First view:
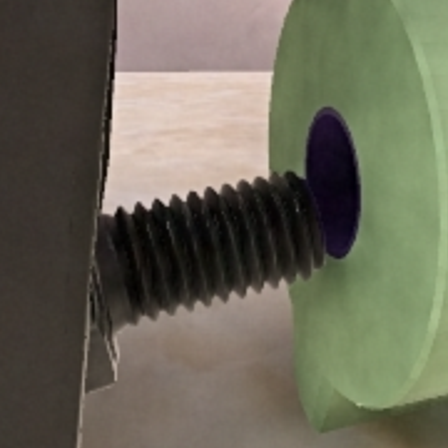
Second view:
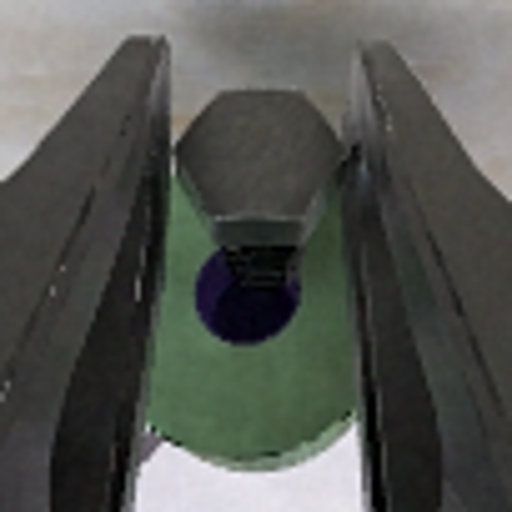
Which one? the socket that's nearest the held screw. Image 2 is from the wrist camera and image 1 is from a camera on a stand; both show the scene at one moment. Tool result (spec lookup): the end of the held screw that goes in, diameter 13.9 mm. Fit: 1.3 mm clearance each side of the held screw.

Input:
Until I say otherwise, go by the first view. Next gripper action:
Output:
Tilt the held screw's tail end 8° toward the top of the picture and 4° nearer to the camera, pivoting on its leading end. Move the held screw 4.3 mm toward the top of the picture and 4.7 mm nearer to the camera. Then guide it straight in.
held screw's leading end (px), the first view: (309,220)
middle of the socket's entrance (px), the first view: (330,182)
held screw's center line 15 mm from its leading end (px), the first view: (187,249)
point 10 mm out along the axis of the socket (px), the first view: (247,189)
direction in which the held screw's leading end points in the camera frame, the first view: [0.91, -0.20, 0.36]
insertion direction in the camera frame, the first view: [0.91, -0.07, 0.42]
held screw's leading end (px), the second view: (266,256)
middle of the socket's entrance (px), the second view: (247,290)
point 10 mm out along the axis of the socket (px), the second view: (242,274)
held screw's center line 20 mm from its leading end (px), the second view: (264,198)
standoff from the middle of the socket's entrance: 1.4 mm
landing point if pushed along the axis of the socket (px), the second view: (267,259)
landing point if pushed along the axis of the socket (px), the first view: (319,219)
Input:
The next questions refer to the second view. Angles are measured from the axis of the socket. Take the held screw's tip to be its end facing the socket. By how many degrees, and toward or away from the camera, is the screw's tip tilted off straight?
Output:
8 degrees, toward the camera.
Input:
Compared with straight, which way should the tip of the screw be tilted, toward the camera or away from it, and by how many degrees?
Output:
Away from the camera, 8°
